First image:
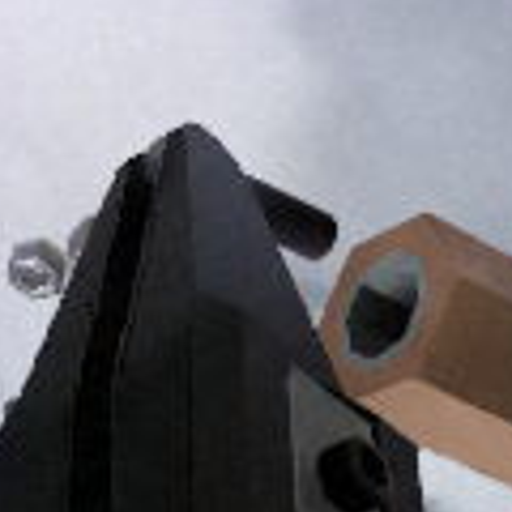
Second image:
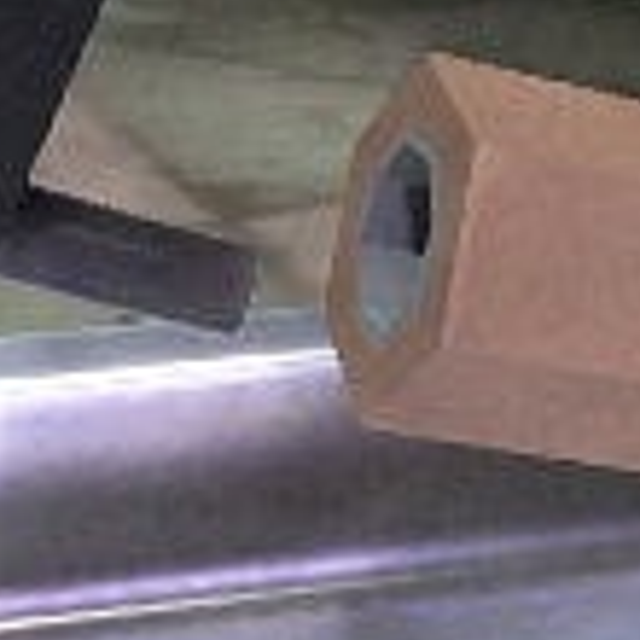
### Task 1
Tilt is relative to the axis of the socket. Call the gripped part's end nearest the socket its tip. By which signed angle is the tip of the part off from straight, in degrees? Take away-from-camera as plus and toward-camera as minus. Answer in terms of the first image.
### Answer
+4°
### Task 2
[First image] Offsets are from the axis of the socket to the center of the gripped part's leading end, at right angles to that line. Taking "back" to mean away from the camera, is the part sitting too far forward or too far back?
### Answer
too far back
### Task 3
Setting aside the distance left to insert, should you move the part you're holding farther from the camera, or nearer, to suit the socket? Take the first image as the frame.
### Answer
Nearer
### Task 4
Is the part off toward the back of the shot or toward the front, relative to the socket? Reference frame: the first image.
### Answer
Toward the back
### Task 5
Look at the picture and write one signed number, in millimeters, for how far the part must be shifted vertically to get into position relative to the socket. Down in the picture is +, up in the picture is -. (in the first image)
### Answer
+3.4 mm
